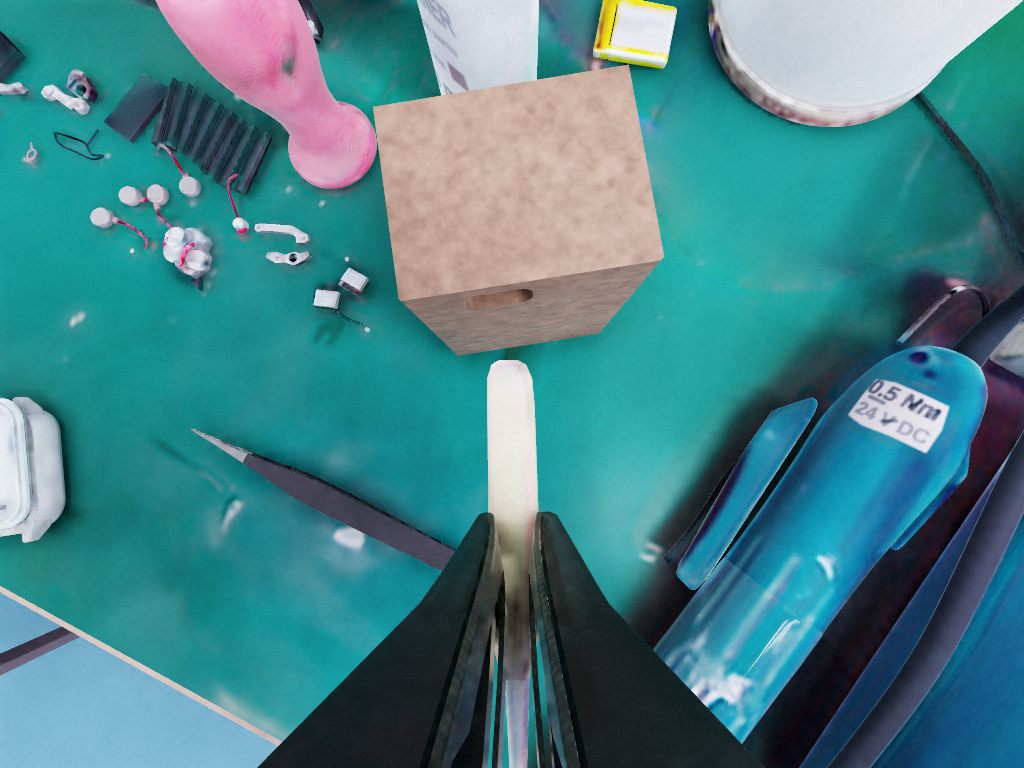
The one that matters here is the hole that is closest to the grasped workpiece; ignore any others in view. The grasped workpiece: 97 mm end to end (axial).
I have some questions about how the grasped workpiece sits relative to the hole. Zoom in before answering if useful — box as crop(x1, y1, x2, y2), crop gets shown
crop(340, 190, 650, 500)
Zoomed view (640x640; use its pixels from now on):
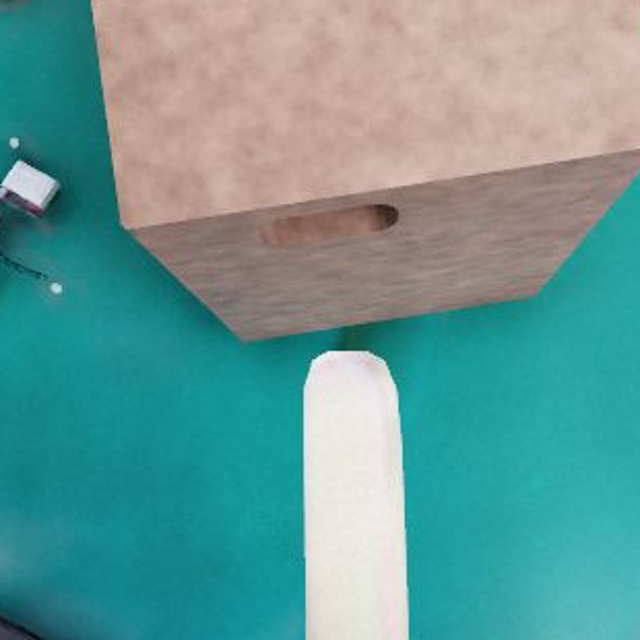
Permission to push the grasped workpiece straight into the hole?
No. Swing the grasped workpiece's rear end 8° right, pivoting on its leading end. Then push it straight in.
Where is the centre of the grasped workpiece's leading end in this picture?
x=348, y=351
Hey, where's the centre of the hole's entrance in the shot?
x=328, y=226
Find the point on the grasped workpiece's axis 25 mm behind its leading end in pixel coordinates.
x=352, y=588
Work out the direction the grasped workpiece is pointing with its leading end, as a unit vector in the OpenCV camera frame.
[-0.02, -1.00, 0.07]
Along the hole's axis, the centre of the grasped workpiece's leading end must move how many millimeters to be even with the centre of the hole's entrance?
13.7 mm
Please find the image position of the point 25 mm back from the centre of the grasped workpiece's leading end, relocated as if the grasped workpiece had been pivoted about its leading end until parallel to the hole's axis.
x=384, y=586
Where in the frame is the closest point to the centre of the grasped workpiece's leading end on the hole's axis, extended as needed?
x=347, y=351
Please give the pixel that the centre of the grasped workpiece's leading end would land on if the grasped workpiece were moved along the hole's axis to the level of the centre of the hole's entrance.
x=329, y=227
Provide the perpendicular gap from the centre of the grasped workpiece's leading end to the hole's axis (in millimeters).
0.5 mm
